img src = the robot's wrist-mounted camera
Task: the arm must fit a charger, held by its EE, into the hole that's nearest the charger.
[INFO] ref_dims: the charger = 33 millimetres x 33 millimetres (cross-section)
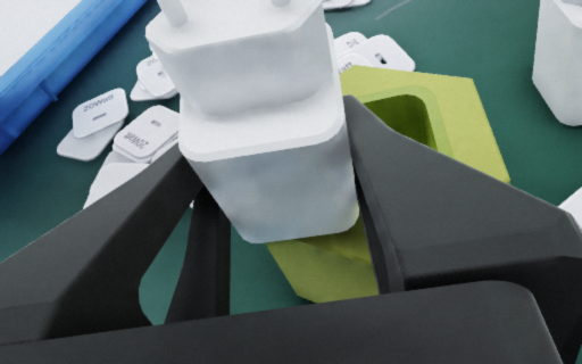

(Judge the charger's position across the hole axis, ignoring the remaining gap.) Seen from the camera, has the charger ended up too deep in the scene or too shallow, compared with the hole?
Too shallow
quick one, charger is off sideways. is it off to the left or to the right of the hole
to the left
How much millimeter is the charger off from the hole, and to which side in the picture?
22.5 mm to the left
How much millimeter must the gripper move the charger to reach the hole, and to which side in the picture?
22.5 mm to the right
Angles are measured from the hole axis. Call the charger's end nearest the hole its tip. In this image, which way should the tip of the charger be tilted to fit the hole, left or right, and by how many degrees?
Right, 3.4 degrees
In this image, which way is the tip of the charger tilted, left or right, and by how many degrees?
Left, 3.4 degrees
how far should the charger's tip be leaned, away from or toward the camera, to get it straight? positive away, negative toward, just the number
-10.9°
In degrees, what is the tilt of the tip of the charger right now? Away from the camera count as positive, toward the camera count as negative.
+10.9°
